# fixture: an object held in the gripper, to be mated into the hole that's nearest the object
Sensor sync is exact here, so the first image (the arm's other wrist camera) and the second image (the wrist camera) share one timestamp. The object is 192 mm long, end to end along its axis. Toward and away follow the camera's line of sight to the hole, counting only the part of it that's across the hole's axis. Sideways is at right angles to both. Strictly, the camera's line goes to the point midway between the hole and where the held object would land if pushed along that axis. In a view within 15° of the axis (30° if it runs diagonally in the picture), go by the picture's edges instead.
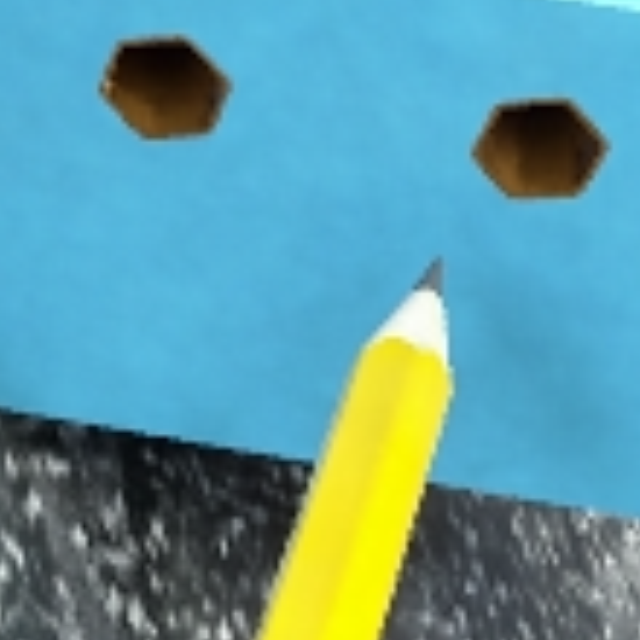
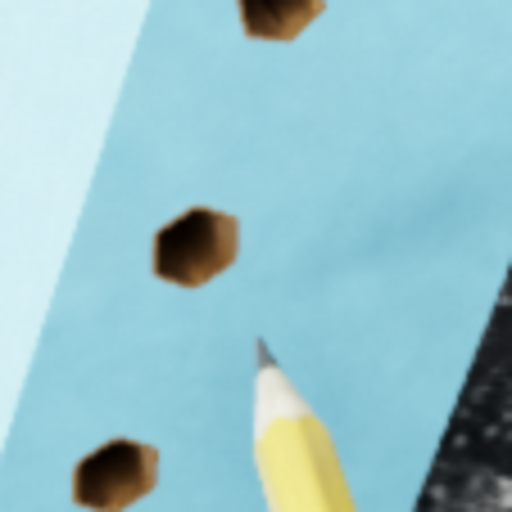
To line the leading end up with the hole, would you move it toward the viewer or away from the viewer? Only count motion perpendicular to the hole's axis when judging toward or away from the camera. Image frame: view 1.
toward
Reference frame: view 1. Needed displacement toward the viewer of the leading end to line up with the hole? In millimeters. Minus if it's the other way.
6
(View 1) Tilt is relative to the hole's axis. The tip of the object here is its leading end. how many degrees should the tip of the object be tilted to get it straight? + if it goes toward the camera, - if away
+7°
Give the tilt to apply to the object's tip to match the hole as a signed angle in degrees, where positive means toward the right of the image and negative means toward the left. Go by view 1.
-5°
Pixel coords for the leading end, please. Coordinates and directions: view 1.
[438, 261]
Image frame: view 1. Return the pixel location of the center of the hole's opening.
[539, 150]
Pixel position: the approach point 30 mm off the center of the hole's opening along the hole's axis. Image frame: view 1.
[506, 444]
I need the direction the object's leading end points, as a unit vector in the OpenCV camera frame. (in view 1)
[0.25, -0.63, 0.74]
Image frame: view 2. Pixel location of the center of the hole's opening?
[195, 247]
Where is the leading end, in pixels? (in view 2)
[258, 338]
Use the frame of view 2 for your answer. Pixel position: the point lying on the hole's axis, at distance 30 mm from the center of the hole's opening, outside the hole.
[308, 435]
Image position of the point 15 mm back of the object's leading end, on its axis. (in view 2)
[291, 444]
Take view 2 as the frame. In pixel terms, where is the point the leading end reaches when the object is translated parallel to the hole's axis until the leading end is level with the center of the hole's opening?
[234, 300]
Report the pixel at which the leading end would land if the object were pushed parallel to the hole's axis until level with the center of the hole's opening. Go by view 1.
[447, 203]
